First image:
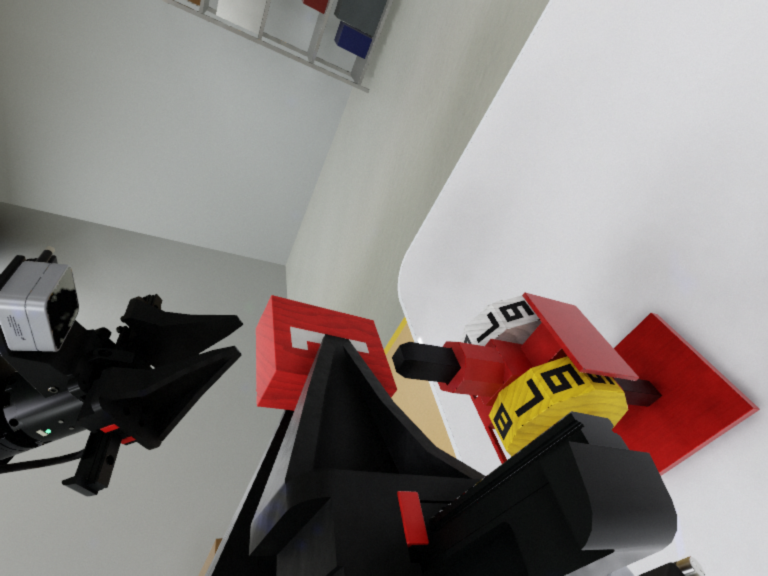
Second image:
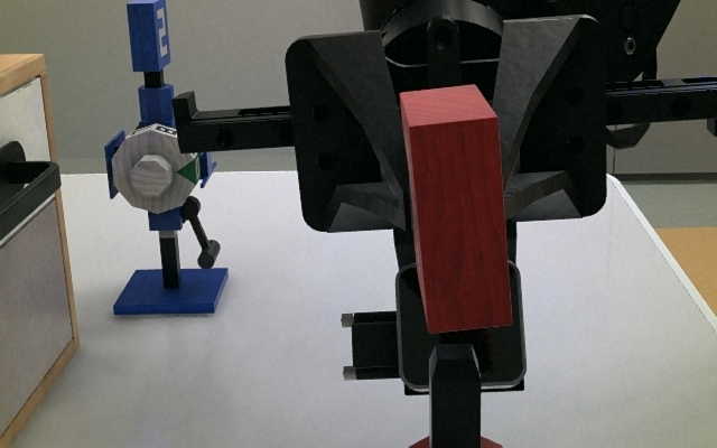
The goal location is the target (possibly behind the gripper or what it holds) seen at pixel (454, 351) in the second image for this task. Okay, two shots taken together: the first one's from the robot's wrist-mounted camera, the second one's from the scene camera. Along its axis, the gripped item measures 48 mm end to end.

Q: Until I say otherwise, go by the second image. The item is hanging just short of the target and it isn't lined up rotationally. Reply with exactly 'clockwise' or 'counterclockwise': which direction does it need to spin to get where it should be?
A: clockwise
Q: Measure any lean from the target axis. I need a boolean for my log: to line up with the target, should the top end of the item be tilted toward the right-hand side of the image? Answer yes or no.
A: yes
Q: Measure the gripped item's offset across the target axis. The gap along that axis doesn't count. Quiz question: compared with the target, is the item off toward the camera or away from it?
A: Away from it
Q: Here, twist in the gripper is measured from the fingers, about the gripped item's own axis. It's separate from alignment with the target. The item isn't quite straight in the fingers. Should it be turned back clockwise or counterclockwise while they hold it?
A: It should be turned back clockwise, 5 degrees.
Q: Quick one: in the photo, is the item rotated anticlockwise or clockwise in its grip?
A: It's rotated anticlockwise in its grip.
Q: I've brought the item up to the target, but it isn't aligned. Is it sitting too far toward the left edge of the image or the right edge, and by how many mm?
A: The right edge, 2 mm
